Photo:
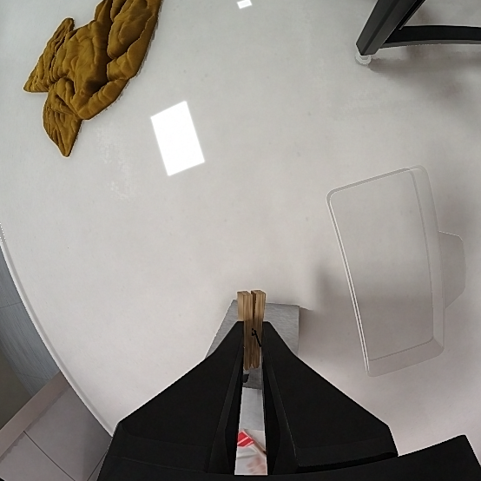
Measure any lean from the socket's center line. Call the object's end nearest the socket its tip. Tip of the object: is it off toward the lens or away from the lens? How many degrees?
Toward the lens, 11.5°
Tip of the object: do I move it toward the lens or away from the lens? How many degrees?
Away from the lens, 11.5°
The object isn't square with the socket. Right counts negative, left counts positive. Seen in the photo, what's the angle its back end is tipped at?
-1.5°
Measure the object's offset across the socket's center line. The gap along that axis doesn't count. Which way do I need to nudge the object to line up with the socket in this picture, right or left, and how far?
Left, 5.1 mm
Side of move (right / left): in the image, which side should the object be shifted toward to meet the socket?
Left
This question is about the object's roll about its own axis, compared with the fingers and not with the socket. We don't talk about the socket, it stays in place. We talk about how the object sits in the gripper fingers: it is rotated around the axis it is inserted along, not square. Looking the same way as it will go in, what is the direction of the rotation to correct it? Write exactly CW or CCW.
CW
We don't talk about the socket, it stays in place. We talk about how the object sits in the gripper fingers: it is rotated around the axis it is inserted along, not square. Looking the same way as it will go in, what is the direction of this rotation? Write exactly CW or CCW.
CCW
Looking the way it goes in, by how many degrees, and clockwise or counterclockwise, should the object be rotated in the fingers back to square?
It should be rotated 23.4° clockwise back to square.
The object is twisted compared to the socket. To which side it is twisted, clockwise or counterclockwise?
Counterclockwise
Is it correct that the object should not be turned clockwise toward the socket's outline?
No
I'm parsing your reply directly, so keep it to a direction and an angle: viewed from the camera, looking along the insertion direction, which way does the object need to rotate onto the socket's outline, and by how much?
clockwise 32.3°
